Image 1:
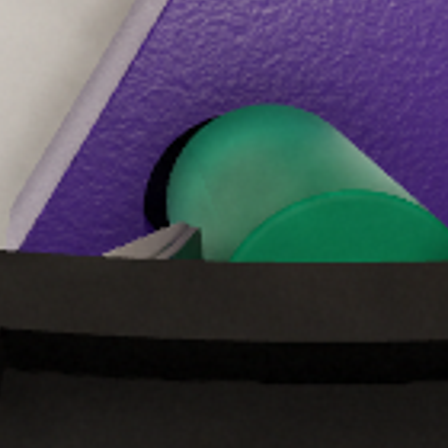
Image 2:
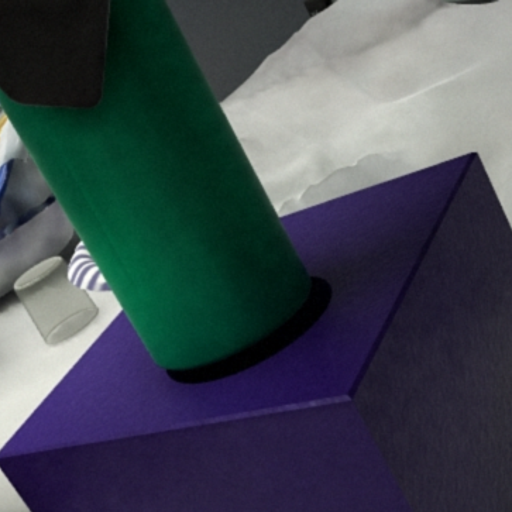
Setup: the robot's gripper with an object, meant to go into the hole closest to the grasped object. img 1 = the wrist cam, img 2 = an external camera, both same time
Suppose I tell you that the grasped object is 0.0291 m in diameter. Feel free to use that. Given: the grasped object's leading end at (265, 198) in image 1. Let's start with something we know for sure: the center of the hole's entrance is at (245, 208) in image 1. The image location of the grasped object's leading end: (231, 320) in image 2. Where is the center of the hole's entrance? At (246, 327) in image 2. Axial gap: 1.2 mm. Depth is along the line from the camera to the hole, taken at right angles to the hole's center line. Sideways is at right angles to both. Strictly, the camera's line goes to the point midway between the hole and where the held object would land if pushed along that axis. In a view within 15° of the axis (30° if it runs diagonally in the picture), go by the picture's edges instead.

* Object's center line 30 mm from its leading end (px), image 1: (301, 251)
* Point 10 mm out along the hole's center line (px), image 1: (254, 224)
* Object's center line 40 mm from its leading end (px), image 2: (111, 107)
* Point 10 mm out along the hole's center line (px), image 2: (217, 277)
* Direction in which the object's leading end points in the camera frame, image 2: [0.50, 0.81, 0.29]
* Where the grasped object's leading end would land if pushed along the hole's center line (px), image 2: (234, 326)
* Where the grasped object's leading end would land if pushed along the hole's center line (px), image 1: (264, 196)

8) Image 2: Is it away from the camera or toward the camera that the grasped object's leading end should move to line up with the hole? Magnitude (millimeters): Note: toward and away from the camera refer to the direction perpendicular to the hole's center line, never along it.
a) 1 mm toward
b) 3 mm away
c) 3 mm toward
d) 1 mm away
c

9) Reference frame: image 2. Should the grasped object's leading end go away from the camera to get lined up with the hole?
No

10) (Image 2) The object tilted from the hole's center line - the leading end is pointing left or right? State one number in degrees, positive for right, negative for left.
-1

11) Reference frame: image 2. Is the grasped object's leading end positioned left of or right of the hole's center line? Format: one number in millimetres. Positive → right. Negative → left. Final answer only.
-1

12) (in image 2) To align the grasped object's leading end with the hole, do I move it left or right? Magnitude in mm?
Right, 1 mm
